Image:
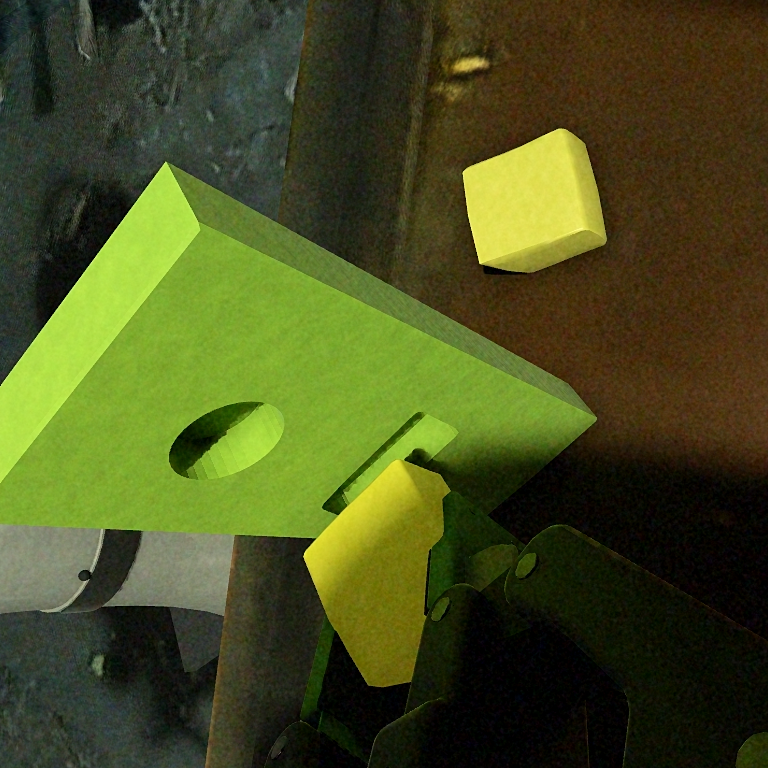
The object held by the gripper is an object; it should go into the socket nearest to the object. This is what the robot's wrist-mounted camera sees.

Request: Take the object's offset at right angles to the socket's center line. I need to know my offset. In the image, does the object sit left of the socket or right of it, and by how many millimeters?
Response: Left of it, 9.4 mm
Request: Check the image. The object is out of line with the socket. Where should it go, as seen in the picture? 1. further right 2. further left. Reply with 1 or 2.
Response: 1
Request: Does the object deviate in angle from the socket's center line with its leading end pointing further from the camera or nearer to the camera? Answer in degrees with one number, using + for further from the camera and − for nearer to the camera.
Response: 3
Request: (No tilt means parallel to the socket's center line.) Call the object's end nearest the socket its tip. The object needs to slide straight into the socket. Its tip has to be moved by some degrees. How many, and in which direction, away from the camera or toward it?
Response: 3 degrees, toward the camera.
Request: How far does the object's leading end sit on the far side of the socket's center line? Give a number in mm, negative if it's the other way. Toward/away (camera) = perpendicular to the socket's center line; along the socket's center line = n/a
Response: -2.5
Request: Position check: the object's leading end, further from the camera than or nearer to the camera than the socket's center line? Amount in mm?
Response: 2.5 mm nearer
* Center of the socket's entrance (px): [387, 471]
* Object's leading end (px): [367, 515]
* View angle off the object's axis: 63°
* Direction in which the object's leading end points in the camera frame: [-0.45, -0.68, 0.58]
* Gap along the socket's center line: 8.5 mm
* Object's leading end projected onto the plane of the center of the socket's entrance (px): [352, 486]
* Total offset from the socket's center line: 9.7 mm
